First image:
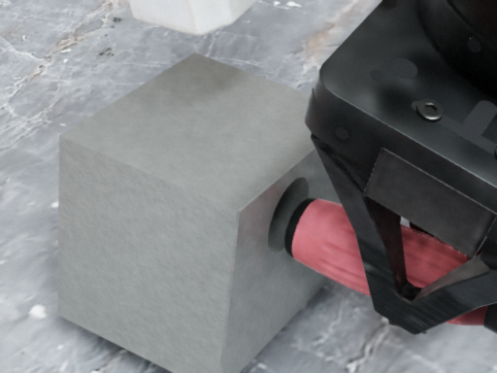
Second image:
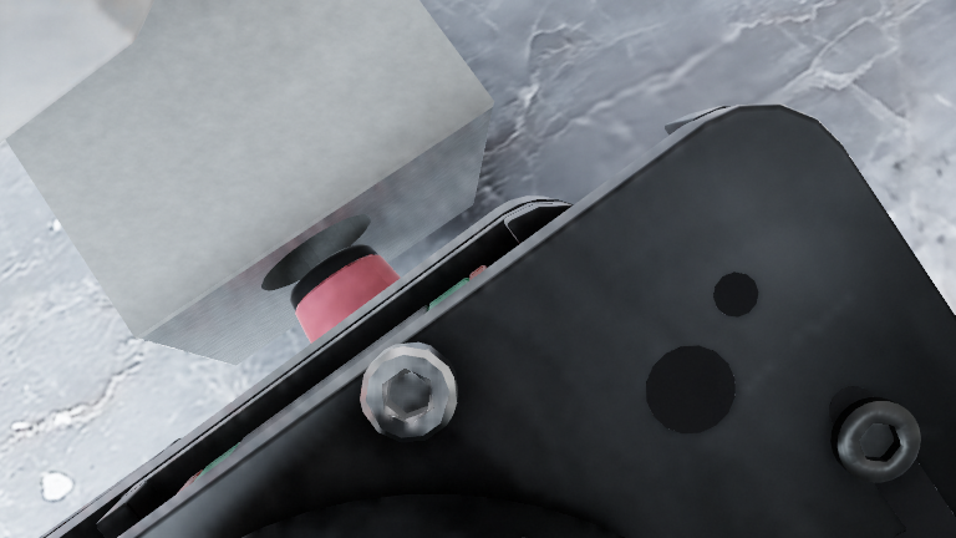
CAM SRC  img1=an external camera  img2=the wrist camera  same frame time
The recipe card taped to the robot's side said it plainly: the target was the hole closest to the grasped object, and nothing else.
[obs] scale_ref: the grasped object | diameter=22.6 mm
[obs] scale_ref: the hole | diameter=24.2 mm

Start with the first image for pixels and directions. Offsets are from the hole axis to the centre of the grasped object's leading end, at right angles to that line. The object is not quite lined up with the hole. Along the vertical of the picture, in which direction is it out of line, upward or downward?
Downward
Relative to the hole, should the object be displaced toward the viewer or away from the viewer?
Toward the viewer
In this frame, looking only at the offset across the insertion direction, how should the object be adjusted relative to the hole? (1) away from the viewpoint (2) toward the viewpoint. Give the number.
2
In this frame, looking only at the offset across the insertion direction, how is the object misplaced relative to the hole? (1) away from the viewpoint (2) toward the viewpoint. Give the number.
1
